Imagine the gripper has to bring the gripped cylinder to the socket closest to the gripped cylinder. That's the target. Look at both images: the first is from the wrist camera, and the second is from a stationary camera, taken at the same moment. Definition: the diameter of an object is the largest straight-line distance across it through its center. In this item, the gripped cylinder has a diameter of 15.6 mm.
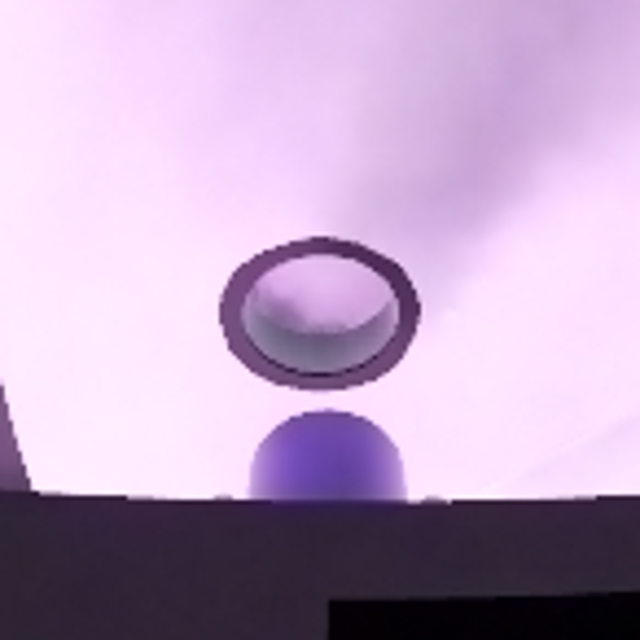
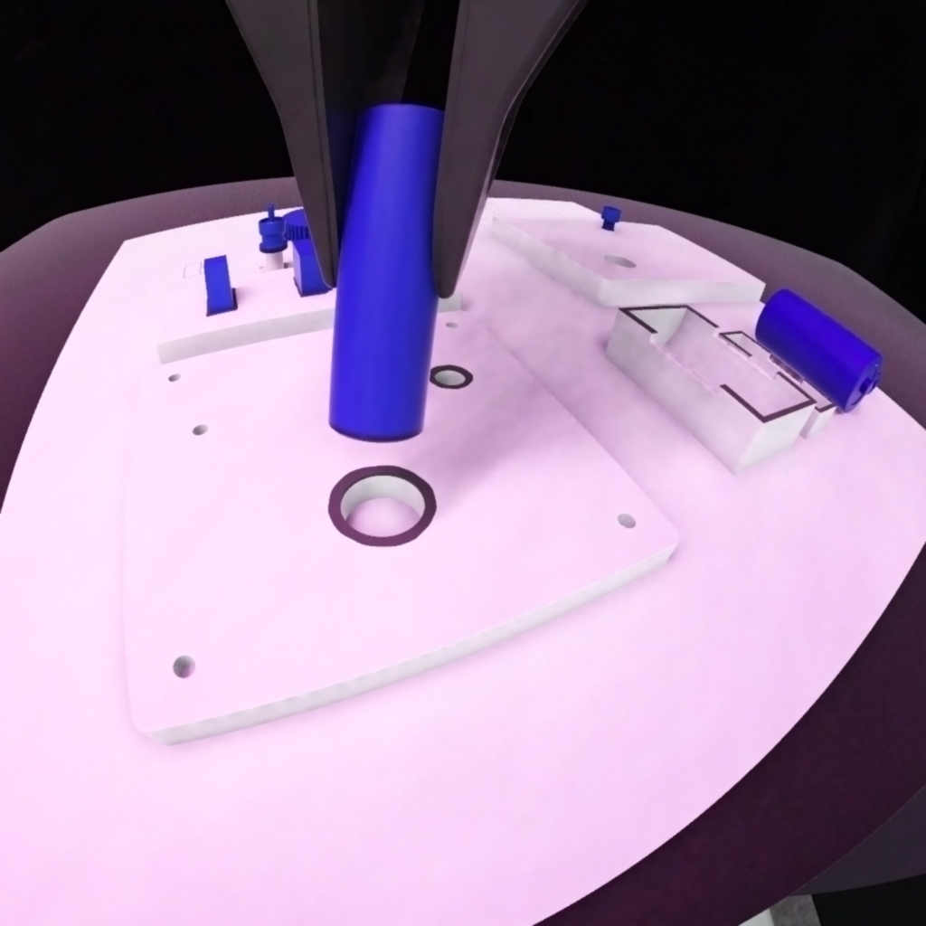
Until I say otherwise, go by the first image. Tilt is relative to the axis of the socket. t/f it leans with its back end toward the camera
true
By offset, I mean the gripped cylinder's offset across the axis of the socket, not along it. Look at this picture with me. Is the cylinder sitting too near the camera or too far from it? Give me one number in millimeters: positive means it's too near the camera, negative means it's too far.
-3.6 mm
